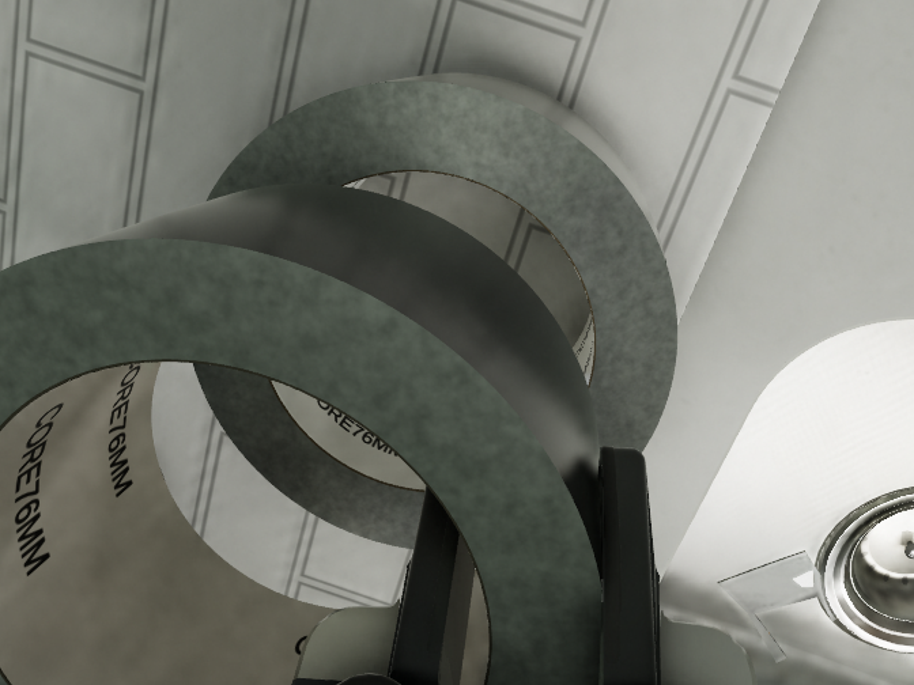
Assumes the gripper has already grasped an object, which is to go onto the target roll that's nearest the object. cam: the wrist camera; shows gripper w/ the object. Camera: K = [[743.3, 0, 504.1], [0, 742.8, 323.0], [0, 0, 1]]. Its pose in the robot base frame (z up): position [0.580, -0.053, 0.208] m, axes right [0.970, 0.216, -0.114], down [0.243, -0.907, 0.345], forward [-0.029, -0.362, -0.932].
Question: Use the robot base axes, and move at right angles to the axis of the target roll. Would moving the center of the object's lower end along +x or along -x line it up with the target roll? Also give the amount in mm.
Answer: 10 mm +x
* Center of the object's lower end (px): [333, 452]
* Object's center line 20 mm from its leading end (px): [296, 505]
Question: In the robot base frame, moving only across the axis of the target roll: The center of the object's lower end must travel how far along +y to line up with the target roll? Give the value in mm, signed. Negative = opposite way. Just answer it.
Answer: 17
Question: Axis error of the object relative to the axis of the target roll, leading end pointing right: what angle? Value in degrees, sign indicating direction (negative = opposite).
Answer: -0.1
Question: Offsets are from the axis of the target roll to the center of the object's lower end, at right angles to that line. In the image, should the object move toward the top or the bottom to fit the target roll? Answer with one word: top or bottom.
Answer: top
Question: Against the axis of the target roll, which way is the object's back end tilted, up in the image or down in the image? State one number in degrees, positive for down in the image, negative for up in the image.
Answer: -1.9
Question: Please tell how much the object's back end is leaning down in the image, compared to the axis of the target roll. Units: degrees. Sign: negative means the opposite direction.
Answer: -1.9
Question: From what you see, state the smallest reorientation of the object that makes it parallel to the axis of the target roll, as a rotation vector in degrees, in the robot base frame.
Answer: [2, 0, 0]
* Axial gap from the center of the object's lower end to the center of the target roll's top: 25 mm
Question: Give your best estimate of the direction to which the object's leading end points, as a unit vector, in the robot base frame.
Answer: [0.01, -0.03, -1.00]
